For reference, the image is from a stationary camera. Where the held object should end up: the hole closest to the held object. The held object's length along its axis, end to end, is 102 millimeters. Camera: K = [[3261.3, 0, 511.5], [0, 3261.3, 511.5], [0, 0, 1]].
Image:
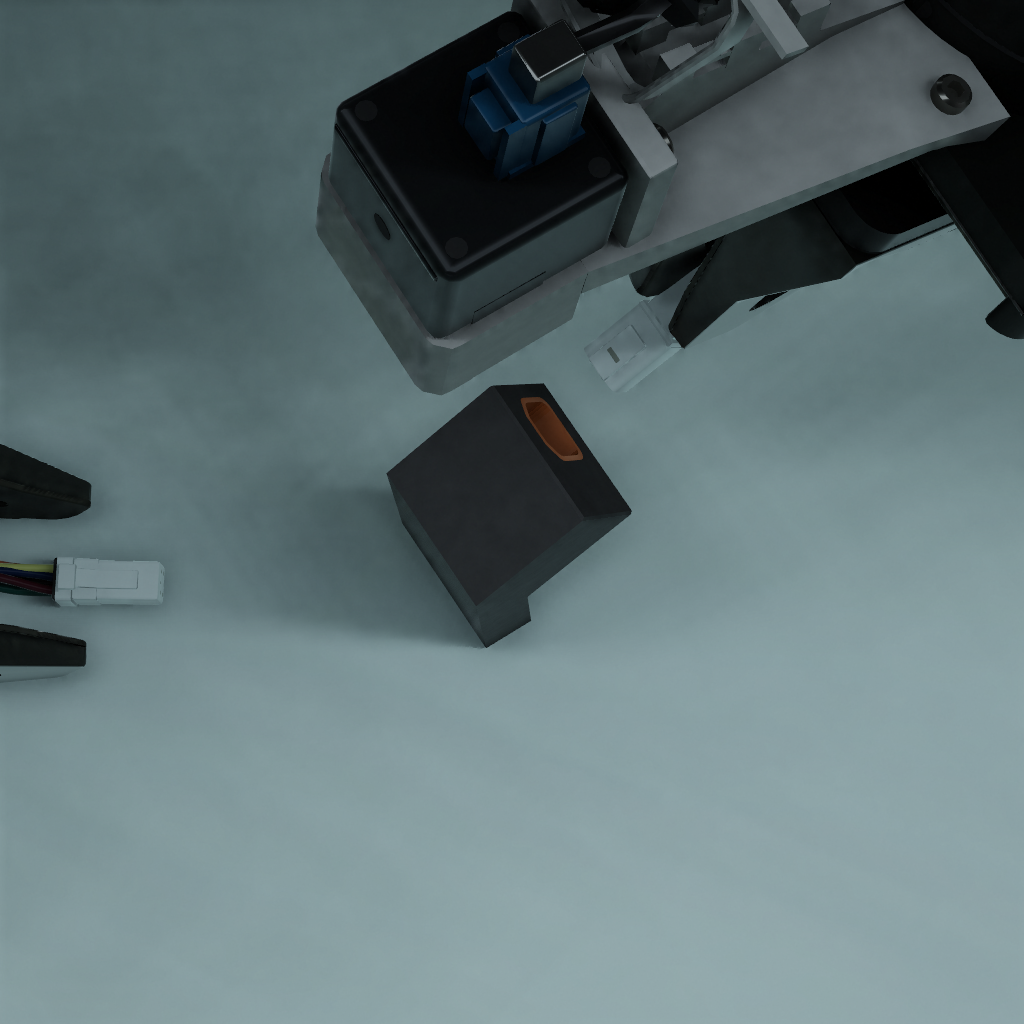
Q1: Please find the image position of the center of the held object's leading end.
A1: (605, 369)
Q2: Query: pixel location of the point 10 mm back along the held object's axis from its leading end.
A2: (648, 335)
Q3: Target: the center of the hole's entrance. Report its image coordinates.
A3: (552, 428)
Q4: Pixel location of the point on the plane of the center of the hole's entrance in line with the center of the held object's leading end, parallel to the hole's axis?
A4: (545, 418)
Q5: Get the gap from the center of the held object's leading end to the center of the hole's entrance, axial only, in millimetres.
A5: 14.3 mm
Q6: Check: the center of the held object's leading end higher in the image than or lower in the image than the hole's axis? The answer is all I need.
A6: higher
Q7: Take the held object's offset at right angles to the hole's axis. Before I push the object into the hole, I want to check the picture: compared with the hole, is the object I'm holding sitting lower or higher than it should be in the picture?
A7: higher
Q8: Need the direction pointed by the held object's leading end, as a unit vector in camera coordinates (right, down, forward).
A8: [-0.74, 0.58, 0.35]
